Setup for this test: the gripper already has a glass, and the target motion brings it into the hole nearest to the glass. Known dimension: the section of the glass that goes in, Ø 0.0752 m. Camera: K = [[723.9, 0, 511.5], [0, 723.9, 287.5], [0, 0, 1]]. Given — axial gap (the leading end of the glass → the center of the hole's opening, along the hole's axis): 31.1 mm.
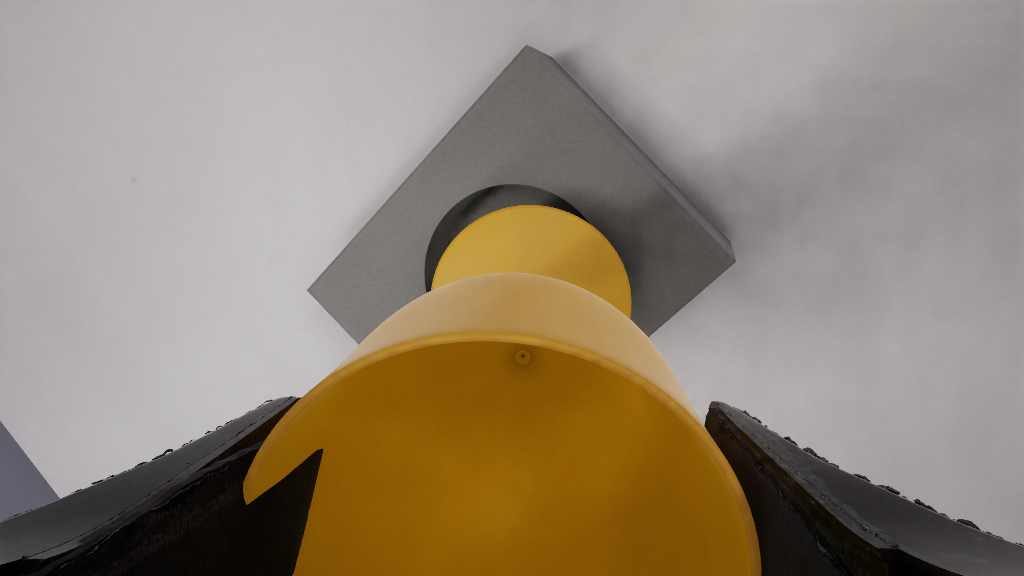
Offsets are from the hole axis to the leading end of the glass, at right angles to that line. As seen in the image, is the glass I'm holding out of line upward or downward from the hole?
downward
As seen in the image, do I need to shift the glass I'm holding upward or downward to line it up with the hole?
upward
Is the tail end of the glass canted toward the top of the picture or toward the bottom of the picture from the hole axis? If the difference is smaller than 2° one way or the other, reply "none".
none
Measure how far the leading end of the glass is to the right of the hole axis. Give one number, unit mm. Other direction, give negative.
13.9
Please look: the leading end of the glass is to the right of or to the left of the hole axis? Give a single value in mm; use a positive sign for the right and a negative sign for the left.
13.9
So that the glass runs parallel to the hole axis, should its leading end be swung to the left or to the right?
Right
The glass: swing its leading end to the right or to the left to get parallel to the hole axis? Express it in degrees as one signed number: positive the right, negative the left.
10.5
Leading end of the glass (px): (530, 304)
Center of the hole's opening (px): (514, 279)
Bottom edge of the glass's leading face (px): (529, 398)
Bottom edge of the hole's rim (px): (513, 370)
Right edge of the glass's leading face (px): (631, 305)
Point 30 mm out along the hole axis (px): (495, 295)
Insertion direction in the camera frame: [0.24, -0.21, 0.95]
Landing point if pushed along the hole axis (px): (546, 287)
